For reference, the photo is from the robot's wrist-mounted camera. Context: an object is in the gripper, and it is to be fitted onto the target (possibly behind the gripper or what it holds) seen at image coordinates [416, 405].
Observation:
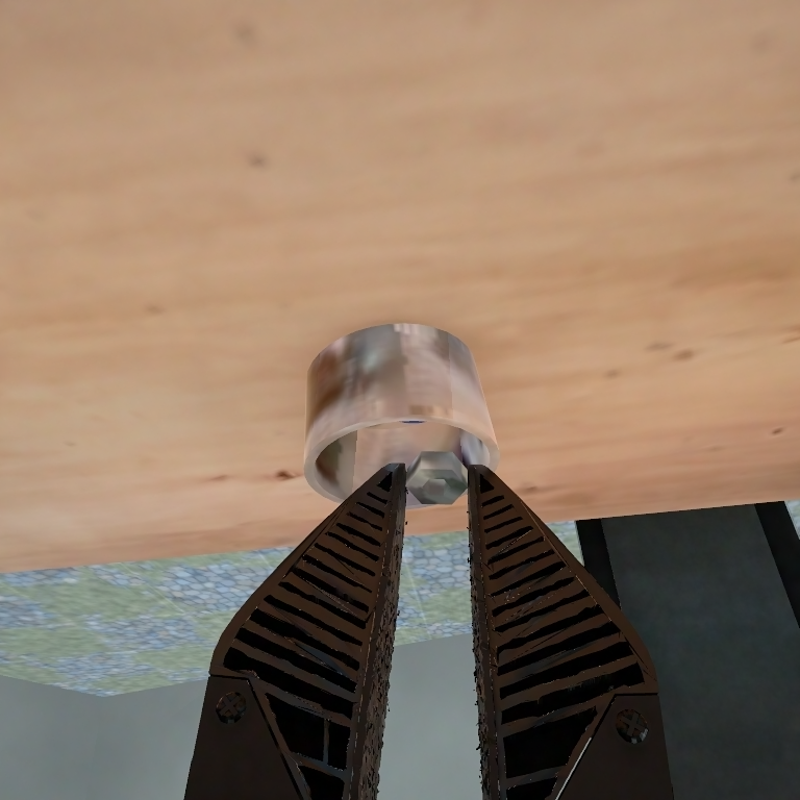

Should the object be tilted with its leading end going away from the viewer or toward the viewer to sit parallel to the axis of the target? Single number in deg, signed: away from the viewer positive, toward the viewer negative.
-14.4
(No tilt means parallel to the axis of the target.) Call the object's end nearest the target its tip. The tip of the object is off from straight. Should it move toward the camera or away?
toward
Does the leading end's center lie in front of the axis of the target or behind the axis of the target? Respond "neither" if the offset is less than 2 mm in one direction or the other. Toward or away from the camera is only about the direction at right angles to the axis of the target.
neither
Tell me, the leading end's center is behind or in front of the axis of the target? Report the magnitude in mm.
0 mm
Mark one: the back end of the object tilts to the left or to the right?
left
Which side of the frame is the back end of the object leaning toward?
Left
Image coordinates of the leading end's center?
(437, 469)
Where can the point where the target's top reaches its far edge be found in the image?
(418, 423)
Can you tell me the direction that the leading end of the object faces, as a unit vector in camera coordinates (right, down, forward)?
[0.07, -0.67, 0.74]
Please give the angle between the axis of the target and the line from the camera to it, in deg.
56.6°
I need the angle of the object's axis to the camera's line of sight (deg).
47.8°
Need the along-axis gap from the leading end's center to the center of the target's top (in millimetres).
17 mm
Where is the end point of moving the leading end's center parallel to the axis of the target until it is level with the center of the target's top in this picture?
(431, 403)
